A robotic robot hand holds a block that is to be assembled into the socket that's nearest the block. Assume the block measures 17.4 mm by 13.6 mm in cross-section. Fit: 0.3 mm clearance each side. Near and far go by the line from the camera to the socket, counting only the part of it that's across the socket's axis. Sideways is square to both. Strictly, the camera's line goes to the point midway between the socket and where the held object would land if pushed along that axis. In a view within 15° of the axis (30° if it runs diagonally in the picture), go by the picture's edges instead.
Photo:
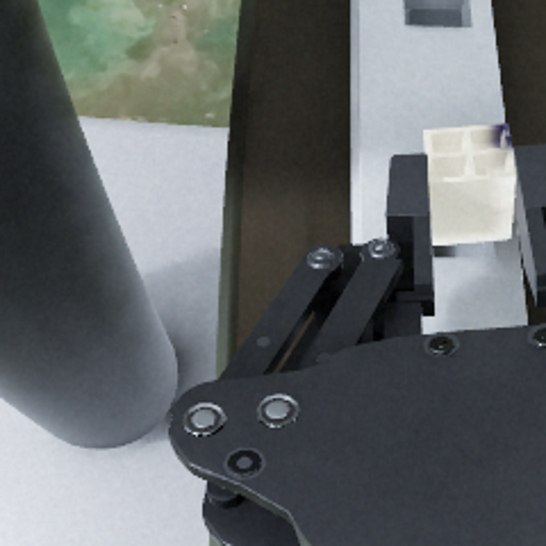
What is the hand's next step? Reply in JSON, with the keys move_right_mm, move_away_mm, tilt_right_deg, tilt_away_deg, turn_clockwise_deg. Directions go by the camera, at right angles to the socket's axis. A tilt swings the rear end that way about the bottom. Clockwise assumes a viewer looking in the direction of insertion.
{"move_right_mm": -1.6, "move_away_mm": -0.3, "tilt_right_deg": 11, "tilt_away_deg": -6, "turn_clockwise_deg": 1}
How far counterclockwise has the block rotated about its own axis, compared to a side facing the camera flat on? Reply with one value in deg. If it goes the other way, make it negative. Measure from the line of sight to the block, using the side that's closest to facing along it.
8
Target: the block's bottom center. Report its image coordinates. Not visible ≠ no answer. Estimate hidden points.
x=467, y=216
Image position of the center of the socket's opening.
x=453, y=229
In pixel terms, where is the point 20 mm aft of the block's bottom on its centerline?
x=469, y=164
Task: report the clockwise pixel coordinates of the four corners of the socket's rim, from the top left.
x=412, y=201, x=489, y=201, x=495, y=257, x=415, y=258
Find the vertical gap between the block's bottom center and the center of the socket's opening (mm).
8.5 mm
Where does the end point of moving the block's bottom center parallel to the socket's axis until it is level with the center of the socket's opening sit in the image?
x=460, y=231
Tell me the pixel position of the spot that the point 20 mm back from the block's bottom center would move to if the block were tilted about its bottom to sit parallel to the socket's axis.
x=484, y=179
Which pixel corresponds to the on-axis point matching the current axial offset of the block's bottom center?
x=459, y=215
